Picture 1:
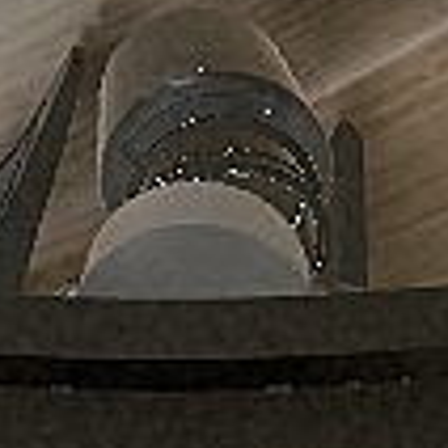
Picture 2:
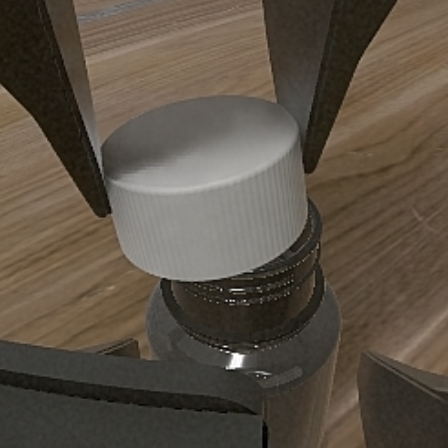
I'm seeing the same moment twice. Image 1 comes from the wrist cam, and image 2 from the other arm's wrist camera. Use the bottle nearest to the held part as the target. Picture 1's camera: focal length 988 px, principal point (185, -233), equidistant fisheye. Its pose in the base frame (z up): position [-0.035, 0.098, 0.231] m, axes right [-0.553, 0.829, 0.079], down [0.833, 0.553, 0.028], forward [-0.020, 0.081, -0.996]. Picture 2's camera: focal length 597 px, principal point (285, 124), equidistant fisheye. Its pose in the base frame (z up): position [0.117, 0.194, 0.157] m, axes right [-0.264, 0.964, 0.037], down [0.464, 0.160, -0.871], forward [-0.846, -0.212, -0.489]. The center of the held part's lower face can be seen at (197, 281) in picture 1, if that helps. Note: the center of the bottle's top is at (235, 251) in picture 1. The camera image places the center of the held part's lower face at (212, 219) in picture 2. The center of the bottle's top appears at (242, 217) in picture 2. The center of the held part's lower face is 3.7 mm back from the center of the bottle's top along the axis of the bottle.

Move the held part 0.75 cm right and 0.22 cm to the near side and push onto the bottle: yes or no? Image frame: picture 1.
No. Swing the held part's back end 5 degrees right and 7 degrees to the far side, pivoting on its leading end. Then make that move, and guide it straight on.
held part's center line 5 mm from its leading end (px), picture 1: (196, 293)
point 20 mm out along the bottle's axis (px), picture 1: (252, 313)
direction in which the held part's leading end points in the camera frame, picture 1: [0.04, 0.07, 1.00]
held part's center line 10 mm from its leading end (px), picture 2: (203, 175)
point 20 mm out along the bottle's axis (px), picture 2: (242, 133)
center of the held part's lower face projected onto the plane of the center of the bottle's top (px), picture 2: (213, 233)
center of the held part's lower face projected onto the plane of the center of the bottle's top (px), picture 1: (195, 270)
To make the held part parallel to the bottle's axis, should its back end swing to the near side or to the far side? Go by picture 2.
near side
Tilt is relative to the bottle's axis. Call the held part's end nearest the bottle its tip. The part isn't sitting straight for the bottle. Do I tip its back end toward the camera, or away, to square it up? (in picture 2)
Toward
